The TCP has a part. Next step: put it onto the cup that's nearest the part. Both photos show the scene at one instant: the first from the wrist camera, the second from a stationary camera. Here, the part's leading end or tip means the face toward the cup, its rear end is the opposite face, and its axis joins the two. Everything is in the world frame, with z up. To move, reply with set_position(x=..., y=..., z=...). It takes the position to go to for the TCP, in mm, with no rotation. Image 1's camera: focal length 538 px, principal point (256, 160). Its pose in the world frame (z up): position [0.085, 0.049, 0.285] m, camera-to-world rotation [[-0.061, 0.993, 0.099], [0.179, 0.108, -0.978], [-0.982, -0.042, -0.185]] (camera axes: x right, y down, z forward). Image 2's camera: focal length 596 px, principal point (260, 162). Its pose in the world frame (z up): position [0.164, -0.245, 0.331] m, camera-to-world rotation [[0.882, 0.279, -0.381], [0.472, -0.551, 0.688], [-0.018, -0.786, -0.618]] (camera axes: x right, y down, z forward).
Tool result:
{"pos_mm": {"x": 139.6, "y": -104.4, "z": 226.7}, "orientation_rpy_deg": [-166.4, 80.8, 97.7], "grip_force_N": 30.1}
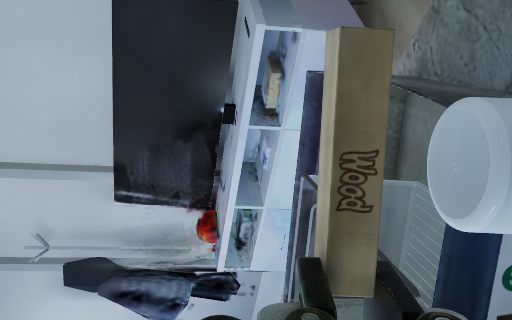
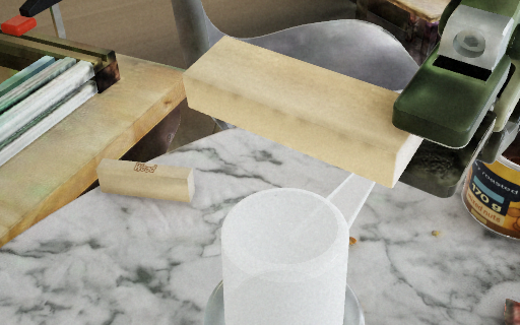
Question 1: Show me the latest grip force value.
30.1 N

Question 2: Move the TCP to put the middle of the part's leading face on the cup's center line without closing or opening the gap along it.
set_position(x=140.5, y=-117.8, z=226.7)

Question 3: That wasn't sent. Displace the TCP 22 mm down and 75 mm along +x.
set_position(x=214.6, y=-104.4, z=204.7)
